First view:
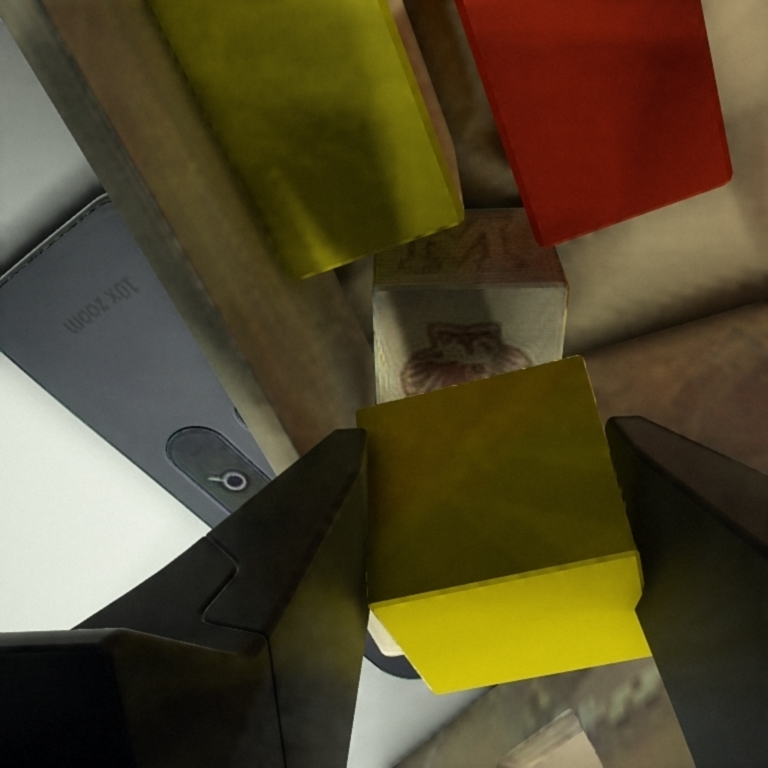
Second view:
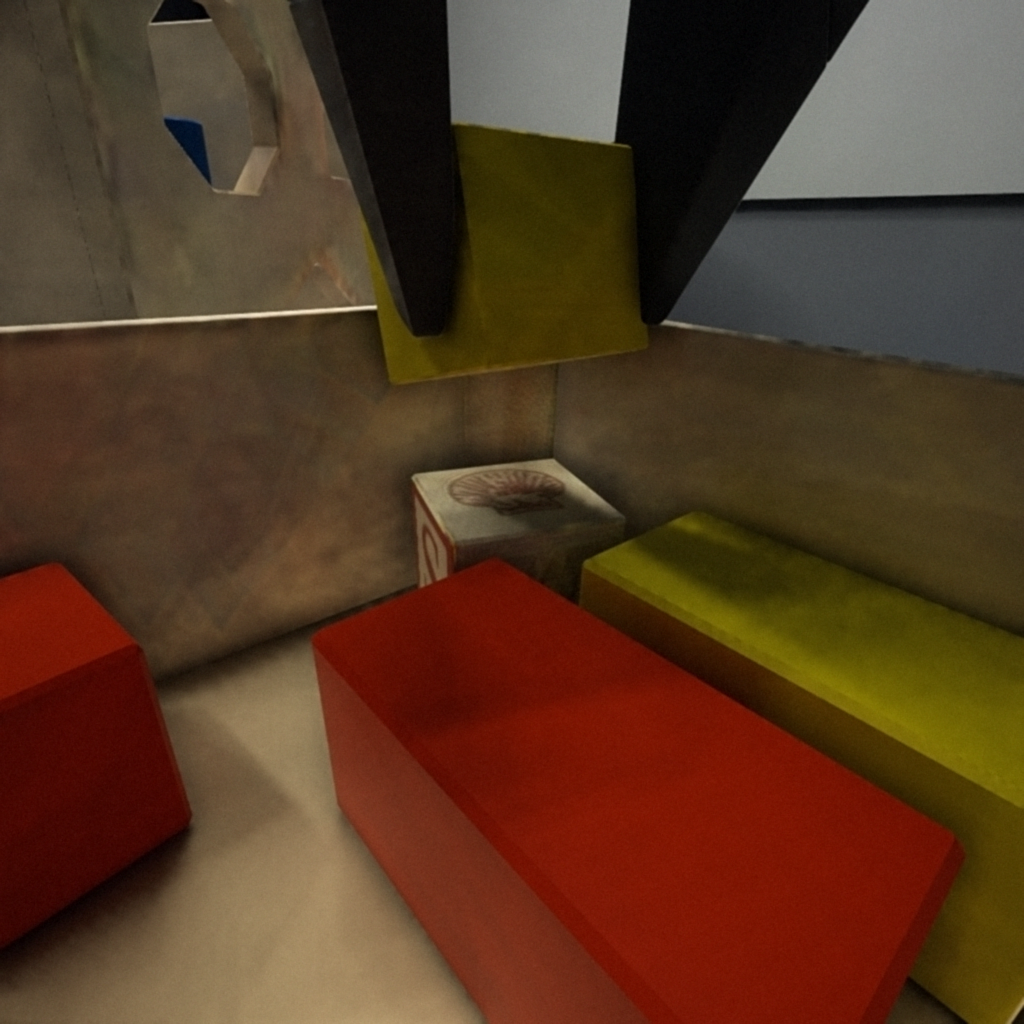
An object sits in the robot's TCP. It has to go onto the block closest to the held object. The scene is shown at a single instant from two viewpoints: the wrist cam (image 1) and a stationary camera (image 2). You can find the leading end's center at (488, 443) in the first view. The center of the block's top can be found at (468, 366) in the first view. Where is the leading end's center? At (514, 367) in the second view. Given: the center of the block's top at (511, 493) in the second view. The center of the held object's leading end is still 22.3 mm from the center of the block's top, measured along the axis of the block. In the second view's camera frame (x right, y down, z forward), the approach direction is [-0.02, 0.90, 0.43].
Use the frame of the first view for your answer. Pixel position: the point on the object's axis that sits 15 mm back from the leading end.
(506, 541)
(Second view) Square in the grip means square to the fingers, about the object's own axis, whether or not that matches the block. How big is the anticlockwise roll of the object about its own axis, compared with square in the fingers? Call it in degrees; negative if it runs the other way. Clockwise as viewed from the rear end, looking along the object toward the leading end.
14
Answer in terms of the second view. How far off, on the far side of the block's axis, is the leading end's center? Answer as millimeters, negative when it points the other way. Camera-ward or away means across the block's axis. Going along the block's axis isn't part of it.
-3
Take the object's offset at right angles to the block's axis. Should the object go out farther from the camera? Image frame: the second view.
Yes
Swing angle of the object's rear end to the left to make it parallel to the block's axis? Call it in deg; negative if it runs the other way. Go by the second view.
-9
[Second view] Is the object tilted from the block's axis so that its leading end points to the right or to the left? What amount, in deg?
9° right
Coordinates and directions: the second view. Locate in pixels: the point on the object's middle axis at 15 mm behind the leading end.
(500, 264)
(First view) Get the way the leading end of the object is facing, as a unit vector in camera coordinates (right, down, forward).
[-0.07, -0.77, 0.63]
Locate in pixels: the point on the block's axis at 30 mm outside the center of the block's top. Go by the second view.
(516, 312)
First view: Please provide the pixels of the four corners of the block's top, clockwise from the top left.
(370, 287), (571, 282), (555, 436), (377, 440)
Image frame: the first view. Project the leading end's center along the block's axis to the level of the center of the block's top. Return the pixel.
(475, 352)
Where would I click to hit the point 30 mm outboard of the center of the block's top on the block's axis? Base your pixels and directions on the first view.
(484, 497)
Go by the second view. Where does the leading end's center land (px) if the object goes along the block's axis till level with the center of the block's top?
(511, 500)
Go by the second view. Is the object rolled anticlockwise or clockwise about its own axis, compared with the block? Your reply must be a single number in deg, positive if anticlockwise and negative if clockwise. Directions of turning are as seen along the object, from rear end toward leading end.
16
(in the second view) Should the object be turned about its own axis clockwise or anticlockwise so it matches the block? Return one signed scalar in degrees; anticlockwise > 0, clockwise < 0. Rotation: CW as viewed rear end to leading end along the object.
-16
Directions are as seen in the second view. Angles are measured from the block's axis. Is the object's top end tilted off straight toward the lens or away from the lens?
Away from the lens, 13 degrees.
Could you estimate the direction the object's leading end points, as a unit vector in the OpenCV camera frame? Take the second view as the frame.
[0.14, 0.97, 0.22]
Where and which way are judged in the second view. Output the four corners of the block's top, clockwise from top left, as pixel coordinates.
(409, 473), (554, 456), (629, 516), (451, 544)
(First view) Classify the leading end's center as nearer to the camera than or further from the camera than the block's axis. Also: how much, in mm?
3 mm nearer
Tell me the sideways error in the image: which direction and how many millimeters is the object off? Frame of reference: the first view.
Right, 1 mm
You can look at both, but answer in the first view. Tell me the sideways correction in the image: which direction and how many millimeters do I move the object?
Left, 1 mm
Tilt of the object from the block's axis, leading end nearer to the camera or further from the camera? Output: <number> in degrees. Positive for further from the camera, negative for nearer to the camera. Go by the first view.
-15
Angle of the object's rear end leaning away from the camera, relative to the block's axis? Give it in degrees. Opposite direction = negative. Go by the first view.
15
